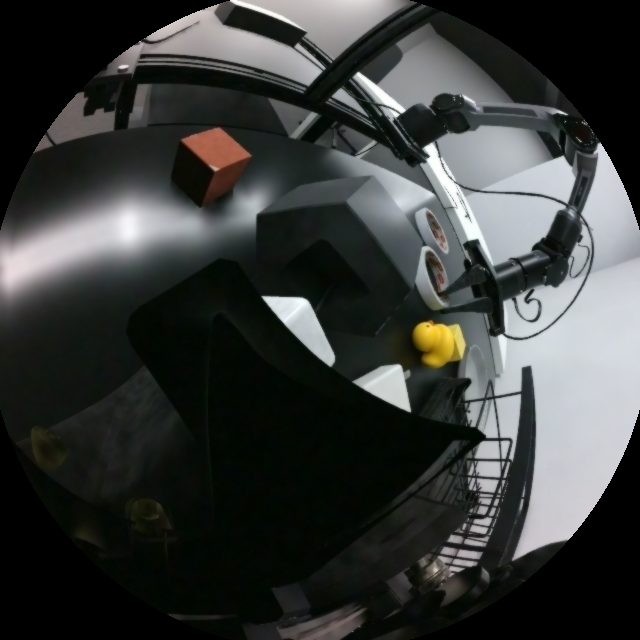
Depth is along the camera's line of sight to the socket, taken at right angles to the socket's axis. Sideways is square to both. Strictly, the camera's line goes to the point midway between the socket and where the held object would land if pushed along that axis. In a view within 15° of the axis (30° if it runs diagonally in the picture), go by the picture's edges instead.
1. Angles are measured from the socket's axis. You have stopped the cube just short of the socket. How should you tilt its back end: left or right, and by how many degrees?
Right, 9.4°

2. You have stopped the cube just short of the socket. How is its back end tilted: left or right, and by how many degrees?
Left, 9.4°

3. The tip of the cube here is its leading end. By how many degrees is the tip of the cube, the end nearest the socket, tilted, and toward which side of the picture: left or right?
9.4° to the right

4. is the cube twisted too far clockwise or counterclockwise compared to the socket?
clockwise
